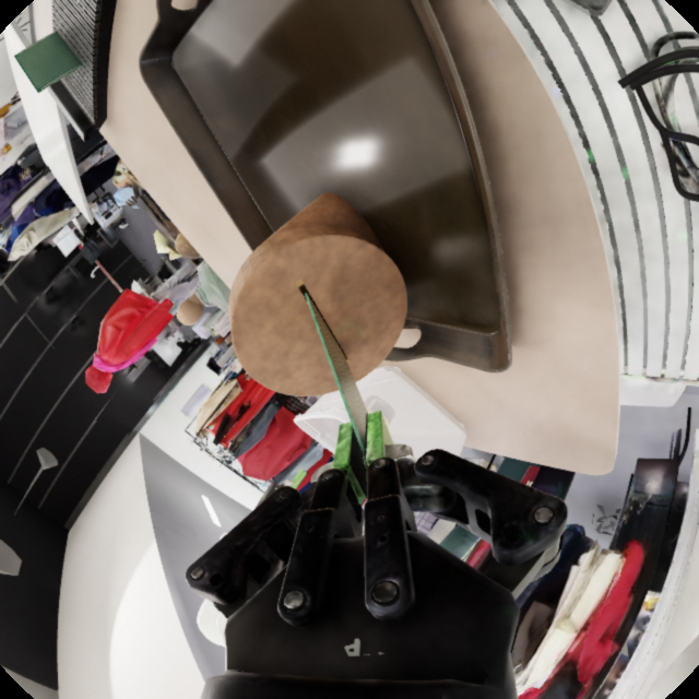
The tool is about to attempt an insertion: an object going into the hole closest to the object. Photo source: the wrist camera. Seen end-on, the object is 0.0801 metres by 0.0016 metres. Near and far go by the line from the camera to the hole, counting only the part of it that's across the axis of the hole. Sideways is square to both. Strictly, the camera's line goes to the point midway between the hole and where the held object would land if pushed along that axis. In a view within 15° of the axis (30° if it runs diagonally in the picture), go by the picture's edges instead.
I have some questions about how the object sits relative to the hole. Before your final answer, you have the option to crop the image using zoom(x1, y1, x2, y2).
zoom(220, 200, 490, 470)
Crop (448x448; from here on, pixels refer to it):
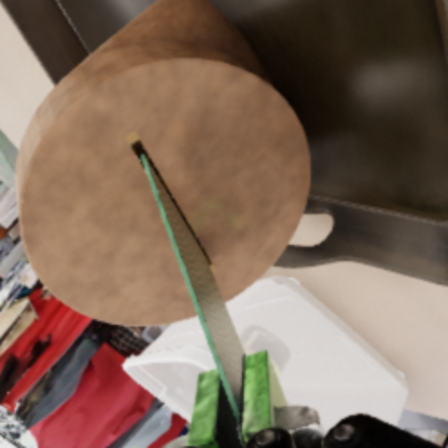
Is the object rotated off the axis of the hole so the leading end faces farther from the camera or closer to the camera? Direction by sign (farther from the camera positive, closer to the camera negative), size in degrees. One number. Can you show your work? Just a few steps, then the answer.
Leading end at (177, 213)
50 mm back along its center line: (210, 299)
If it were straight, that would be at (216, 279)
The difference has a component of 15.6 px farther from the camera
At about 1.81 px/mm, that's 15.6 / 1.81 = 8.6 mm
Its tail end leans asin(8.6 / 50) = 10° that way, so its leading end points closer to the camera
Answer: -10
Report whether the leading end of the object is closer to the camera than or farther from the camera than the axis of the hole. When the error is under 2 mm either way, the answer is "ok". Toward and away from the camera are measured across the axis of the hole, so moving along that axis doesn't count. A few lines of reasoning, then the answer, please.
Leading end at (177, 213), hole at (175, 210)
Gap along the axis ≈ 7.0 mm
Pushed straight in, it lands at (173, 205)
Its miss has a component of 5.2 px closer to the camera
Scale that way ≈ 1.74 px/mm
Offset = 5.2 / 1.74 = 3.0 mm
Answer: Closer
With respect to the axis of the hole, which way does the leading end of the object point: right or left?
Right
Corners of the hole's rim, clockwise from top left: (129, 145), (139, 139), (212, 264), (204, 269)
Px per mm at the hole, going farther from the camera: 1.7
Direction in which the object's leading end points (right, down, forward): [-0.31, -0.72, 0.62]
